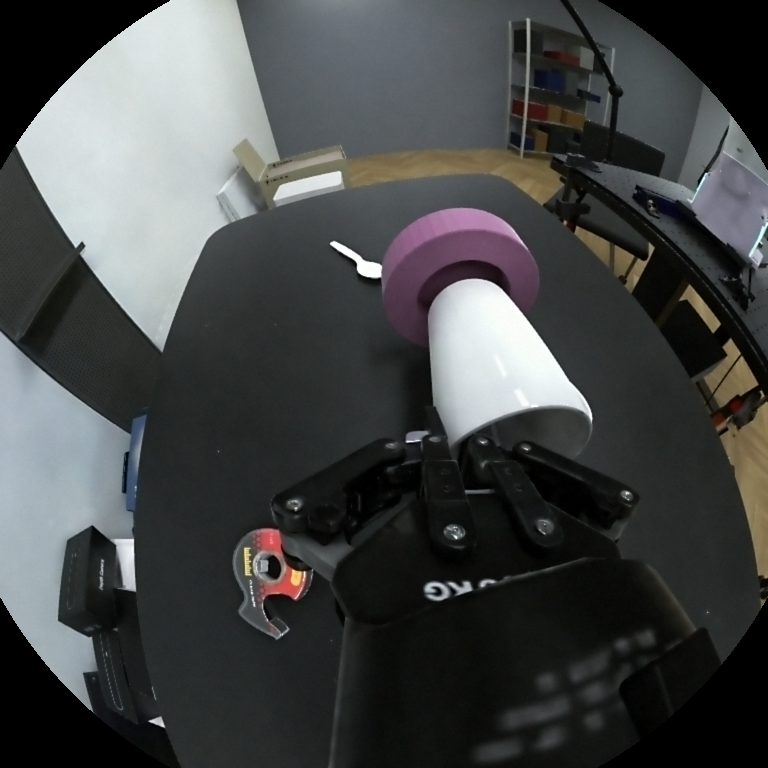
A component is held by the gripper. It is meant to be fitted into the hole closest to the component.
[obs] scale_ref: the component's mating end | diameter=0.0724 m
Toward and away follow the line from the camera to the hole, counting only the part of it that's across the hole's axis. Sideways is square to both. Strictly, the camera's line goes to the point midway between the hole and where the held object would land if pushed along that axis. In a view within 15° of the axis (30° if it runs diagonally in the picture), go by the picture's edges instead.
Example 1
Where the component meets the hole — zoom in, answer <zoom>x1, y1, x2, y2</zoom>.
<zoom>310, 220, 610, 520</zoom>
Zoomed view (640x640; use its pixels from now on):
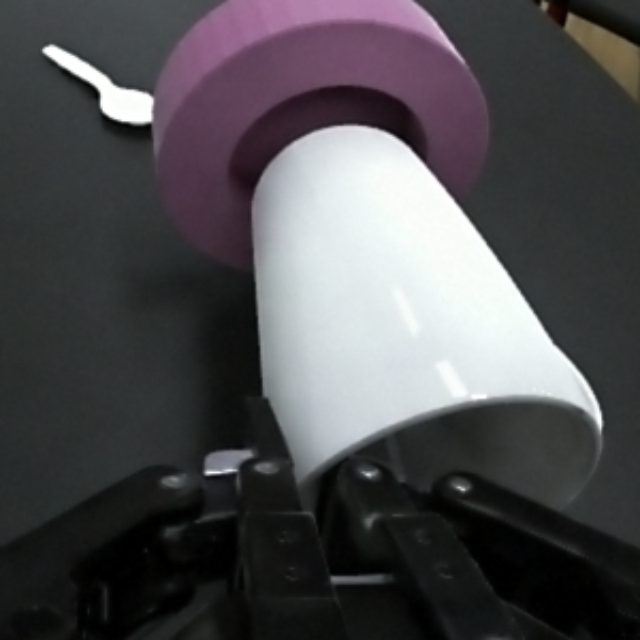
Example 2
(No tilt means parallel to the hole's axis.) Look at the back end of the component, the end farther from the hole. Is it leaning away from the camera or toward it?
Toward it
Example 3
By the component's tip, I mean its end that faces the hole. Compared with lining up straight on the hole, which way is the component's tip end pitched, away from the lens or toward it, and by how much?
Away from the lens, 12°
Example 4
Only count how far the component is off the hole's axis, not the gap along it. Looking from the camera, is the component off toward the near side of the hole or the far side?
Far side
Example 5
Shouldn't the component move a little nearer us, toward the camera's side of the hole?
Yes
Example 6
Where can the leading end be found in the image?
[341, 205]
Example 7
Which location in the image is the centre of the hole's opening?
[330, 170]
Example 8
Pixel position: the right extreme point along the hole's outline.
[427, 139]
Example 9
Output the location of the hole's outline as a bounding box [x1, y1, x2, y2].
[227, 85, 427, 238]
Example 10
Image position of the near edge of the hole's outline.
[301, 92]
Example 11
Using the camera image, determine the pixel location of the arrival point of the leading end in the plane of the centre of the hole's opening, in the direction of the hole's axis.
[335, 188]
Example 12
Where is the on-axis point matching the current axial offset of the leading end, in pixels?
[336, 186]
